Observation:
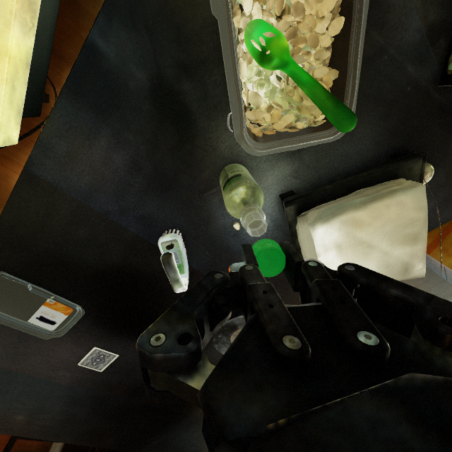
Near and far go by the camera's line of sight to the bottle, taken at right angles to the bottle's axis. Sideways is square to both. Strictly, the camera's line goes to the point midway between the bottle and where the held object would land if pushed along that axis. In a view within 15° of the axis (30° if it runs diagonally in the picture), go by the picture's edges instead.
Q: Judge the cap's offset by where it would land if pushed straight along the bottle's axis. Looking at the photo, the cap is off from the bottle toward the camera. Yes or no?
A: No

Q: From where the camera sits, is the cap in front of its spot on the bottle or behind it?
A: behind

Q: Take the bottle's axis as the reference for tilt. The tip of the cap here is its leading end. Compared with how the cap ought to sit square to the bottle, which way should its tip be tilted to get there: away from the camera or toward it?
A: Toward it

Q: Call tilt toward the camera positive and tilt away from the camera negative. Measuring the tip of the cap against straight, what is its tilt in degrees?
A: -12.3°

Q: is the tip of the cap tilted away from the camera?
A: yes

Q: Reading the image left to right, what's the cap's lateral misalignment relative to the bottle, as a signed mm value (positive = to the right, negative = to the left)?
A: -2.3 mm
